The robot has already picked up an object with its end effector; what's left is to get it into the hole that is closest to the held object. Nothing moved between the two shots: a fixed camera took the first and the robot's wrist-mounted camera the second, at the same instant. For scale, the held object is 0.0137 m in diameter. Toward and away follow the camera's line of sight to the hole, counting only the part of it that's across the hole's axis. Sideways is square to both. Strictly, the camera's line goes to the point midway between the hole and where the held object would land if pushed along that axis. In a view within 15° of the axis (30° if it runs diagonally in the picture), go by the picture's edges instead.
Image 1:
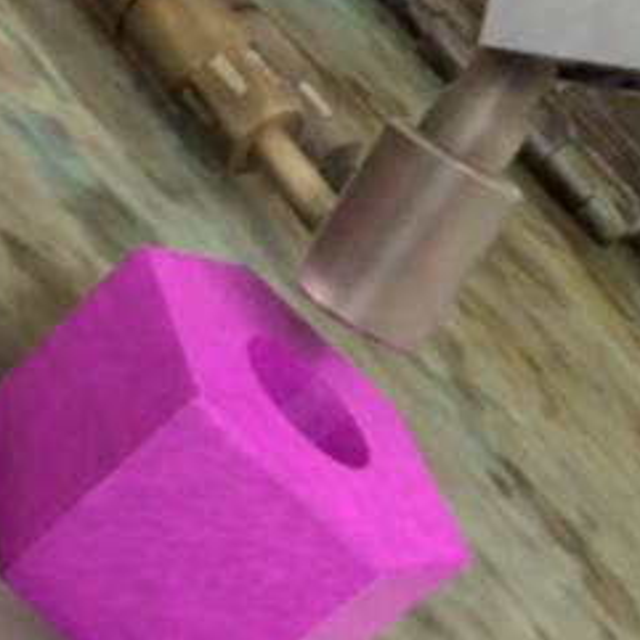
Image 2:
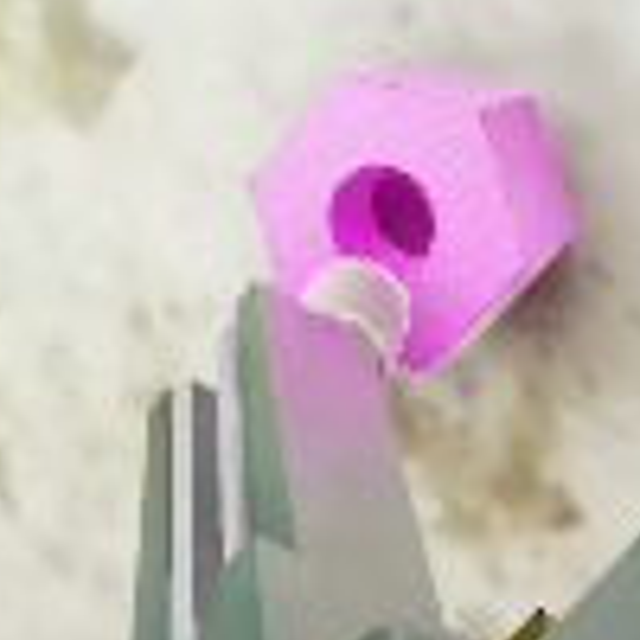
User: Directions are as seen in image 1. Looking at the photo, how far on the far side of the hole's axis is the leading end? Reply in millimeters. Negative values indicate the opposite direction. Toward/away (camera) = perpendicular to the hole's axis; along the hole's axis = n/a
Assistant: 10
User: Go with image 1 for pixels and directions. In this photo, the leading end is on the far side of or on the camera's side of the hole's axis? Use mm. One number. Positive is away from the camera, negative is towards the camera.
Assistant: 10
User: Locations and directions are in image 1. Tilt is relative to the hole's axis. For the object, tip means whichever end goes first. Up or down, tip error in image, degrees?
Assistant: Down 15°
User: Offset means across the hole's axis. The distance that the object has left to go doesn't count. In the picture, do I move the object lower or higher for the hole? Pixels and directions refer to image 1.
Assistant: Move it lower in the picture.
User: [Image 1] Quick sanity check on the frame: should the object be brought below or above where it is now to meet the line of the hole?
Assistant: Below
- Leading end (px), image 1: [353, 314]
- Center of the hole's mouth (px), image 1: [308, 401]
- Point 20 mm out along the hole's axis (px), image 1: [480, 250]
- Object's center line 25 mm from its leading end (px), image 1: [505, 78]
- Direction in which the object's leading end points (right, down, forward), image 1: [-0.48, 0.83, 0.29]
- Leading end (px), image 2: [356, 308]
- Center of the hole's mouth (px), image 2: [380, 221]
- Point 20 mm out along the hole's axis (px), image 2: [318, 250]
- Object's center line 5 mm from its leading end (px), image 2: [349, 324]
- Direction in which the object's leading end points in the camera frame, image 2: [0.14, -0.19, 0.97]
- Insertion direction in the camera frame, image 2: [0.35, -0.03, 0.94]
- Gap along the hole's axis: 6 mm
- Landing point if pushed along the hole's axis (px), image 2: [373, 299]
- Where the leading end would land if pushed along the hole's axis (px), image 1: [309, 354]
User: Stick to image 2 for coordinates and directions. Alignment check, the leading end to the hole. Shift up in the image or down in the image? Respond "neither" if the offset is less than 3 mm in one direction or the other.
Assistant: Up
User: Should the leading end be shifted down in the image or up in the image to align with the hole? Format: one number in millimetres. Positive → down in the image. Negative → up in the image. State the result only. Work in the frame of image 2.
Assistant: -8
